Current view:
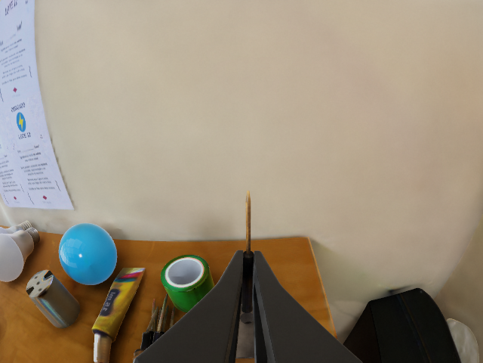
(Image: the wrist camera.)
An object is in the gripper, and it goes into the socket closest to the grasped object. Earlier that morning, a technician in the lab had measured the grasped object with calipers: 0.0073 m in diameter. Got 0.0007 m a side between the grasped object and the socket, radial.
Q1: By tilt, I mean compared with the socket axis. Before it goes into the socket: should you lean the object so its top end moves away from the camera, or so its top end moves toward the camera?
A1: toward
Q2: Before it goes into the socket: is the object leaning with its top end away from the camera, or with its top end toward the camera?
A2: away
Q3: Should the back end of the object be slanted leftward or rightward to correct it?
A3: It should be slanted leftward.
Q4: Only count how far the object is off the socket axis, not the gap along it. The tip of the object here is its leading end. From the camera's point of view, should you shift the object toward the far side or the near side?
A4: The near side
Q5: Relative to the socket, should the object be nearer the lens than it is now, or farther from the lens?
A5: Nearer
